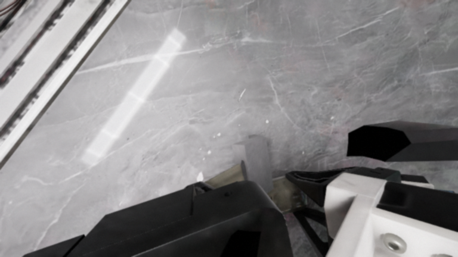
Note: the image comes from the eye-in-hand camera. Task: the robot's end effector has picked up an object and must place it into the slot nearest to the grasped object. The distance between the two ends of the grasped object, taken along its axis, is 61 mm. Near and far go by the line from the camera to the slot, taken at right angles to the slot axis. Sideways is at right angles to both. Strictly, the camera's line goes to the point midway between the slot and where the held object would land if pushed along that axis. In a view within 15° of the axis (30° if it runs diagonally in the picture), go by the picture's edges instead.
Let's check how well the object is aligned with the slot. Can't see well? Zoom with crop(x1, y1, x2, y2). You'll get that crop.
crop(190, 130, 290, 230)
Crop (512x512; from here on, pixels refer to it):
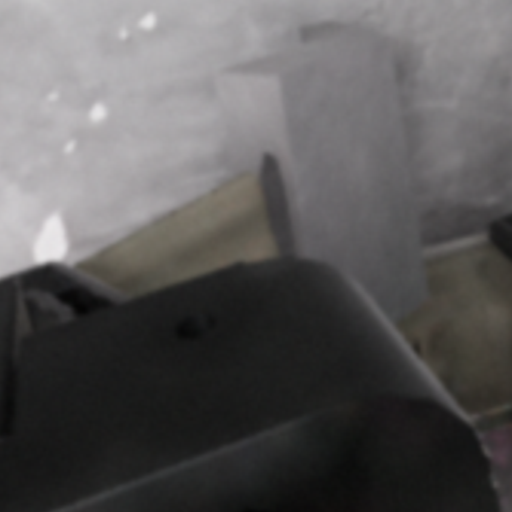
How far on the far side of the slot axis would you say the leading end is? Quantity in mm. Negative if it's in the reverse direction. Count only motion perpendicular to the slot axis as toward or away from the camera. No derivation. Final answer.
0.3
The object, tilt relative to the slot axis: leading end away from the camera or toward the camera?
Toward
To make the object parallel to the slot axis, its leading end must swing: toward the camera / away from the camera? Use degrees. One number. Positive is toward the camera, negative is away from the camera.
-10
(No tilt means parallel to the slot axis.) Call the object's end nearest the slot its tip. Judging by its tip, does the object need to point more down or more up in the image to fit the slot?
down
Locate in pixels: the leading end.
(273, 221)
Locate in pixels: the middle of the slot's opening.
(279, 219)
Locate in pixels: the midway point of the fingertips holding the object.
(47, 351)
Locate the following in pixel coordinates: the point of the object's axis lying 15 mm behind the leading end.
(214, 257)
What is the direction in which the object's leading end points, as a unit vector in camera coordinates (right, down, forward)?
[0.80, -0.30, 0.51]
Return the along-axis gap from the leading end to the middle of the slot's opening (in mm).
1.4
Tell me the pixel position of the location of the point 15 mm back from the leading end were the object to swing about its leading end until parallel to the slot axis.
(218, 250)
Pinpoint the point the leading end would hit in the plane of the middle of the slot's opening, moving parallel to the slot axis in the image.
(278, 219)
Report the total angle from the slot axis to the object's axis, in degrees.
10
